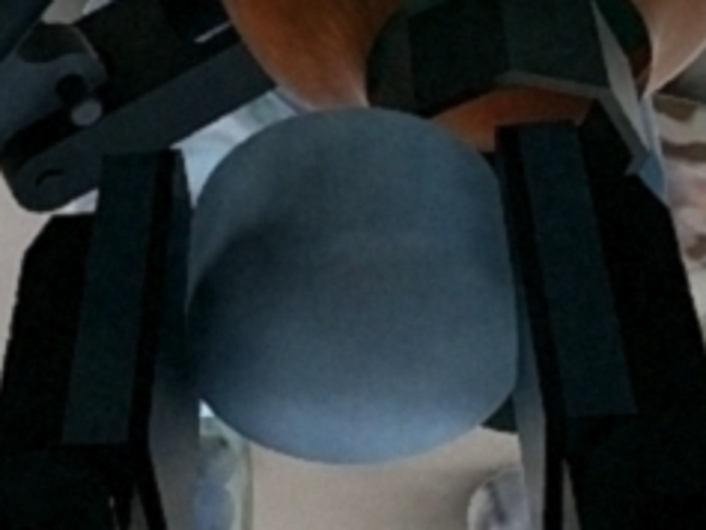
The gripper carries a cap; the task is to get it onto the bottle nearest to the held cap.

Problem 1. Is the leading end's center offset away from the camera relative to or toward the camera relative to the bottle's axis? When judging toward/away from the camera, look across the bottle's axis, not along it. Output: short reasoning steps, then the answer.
Leading end at [349, 226], bottle at [517, 170]
Gap along the axis ≈ 3.6 mm
Pushed straight on, it lands at [347, 200]
Its miss has a component of 10.2 px away from the camera
Scale that way ≈ 7.67 px/mm
Offset = 10.2 / 7.67 = 1.3 mm
Answer: away
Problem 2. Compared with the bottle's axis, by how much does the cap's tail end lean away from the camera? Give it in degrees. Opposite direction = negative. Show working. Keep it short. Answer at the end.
If it were straight, the cap would be seen about 45° from end-on
It's seen about 42° from end-on
Its tail end leans 45 - 42 = 3° toward the camera, so its leading end points away from the camera
Answer: -3
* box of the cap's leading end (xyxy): [191, 101, 509, 337]
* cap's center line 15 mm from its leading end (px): [354, 342]
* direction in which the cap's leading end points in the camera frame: [0.03, -0.69, 0.72]
